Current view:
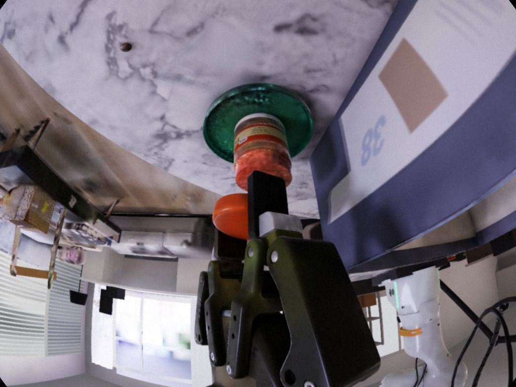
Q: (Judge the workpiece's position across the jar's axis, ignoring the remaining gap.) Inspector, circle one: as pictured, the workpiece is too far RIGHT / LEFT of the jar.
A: Left
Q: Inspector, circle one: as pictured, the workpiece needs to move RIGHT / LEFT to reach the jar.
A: Right
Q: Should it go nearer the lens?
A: No
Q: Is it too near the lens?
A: Yes
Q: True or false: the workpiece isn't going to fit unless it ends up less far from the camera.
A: False
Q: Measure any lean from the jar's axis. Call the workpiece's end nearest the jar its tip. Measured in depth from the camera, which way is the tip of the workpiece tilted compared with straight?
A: Away from the camera
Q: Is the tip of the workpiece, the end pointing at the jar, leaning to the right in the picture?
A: Yes
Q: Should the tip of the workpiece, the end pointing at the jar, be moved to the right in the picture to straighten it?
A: No
